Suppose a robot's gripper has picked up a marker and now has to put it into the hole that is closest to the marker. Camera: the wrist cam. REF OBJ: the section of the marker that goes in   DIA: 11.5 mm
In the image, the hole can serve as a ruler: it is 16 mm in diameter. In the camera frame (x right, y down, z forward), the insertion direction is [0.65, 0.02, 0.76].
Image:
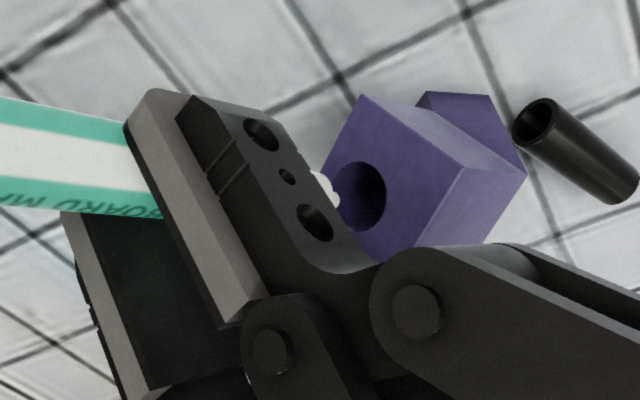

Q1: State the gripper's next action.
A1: Swing the marker's back end 4° down in the image, pivoting on its leading end. Move the marker 0.0038 m towards the camera. Then push it straight in.
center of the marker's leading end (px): (338, 201)
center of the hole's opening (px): (357, 196)
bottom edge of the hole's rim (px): (356, 232)
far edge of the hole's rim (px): (329, 196)
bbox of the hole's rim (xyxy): [329, 161, 386, 232]
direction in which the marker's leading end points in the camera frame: [0.63, 0.09, 0.77]
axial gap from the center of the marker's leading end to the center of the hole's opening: 0.0021 m
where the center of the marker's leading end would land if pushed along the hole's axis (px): (343, 201)
